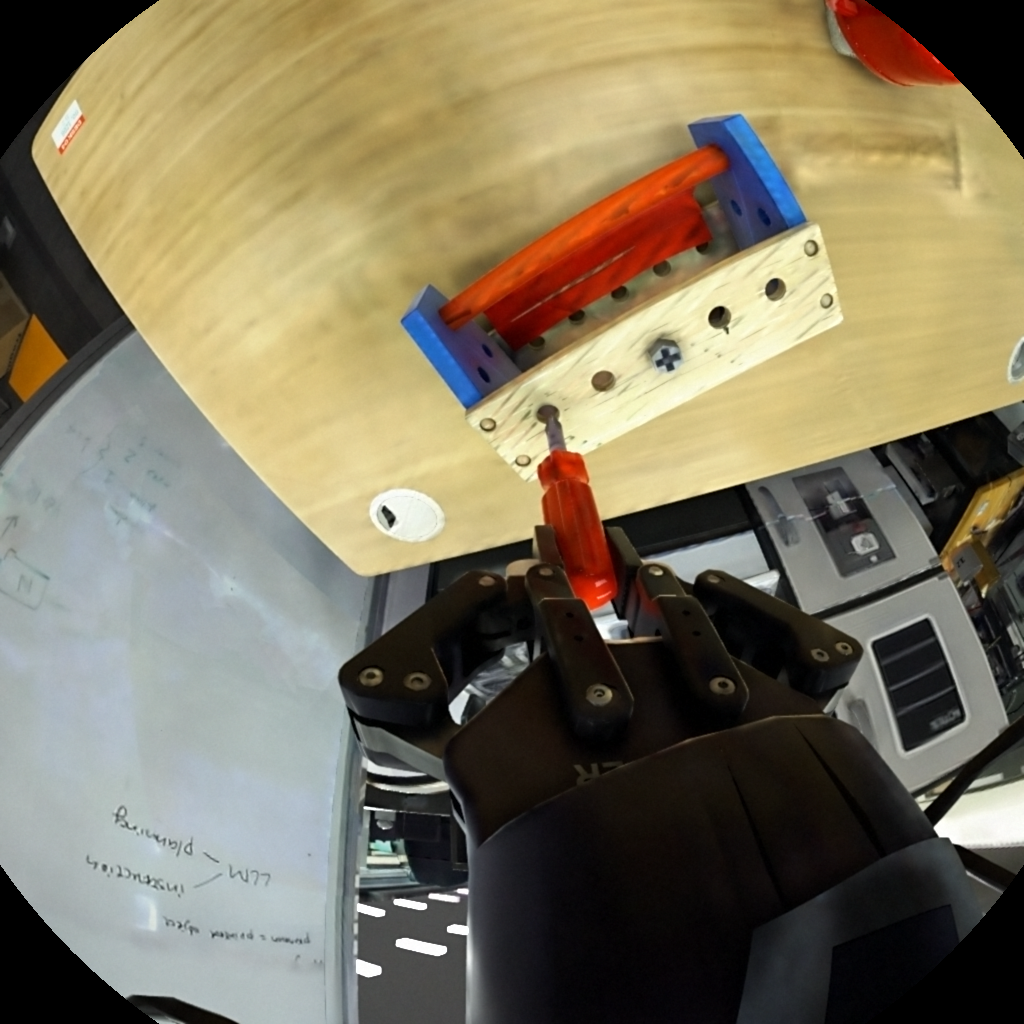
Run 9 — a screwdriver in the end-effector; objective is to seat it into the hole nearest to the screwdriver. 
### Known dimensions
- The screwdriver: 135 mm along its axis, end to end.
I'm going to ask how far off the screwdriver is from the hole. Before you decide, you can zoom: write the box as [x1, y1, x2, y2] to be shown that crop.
[510, 370, 610, 470]
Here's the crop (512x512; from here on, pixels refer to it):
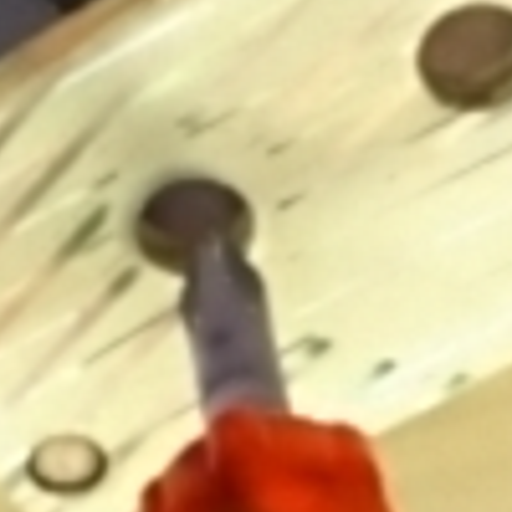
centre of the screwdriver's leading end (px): (212, 249)
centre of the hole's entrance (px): (196, 229)
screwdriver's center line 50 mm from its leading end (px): (260, 482)
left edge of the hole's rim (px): (135, 236)
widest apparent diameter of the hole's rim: 121 px
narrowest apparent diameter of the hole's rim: 99 px
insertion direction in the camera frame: [0.00, -0.73, 0.68]
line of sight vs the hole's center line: 34°
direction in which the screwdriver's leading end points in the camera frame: [-0.02, -0.64, 0.77]
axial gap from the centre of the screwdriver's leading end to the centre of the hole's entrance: 9 mm
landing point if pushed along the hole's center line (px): (206, 205)
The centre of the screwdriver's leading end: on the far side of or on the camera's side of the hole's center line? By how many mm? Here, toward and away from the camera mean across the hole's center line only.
camera's side, 3 mm
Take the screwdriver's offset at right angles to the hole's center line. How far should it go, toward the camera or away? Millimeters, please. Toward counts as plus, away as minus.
-3 mm
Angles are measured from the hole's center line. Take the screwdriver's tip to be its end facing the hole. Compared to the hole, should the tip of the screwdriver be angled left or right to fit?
Right.
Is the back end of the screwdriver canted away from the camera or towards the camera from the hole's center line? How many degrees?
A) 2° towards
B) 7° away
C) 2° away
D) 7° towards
D
